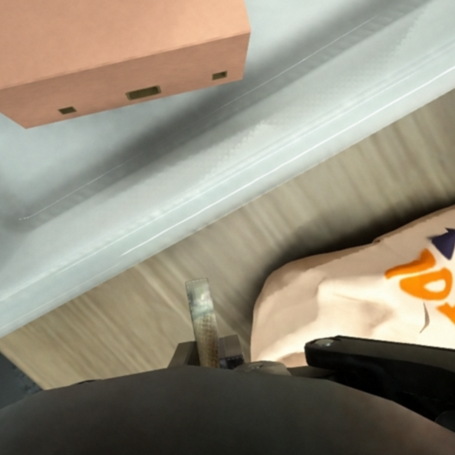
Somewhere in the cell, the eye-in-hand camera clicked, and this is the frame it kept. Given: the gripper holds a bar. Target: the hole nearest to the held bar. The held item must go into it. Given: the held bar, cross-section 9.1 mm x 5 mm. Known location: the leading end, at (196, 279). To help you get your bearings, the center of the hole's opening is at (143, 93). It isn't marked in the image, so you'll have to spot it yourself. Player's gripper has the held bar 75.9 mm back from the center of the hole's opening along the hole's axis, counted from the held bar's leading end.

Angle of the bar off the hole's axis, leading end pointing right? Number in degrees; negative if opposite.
+3
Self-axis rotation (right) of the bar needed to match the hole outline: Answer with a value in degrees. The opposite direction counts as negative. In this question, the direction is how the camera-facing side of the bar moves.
-1
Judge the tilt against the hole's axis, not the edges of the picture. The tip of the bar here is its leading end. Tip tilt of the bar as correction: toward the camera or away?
As correction, the tip should be tilted 8° toward the camera.
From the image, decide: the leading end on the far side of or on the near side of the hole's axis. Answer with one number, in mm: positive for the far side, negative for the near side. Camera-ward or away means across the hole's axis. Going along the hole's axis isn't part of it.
+2
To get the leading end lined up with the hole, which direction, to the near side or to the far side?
near side
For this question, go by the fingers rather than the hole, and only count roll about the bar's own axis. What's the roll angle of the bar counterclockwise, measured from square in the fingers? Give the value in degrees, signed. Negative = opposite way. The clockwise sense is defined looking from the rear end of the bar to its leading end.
-1
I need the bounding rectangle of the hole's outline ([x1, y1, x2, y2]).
[127, 86, 159, 99]
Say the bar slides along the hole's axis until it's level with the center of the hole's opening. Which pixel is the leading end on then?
(153, 93)
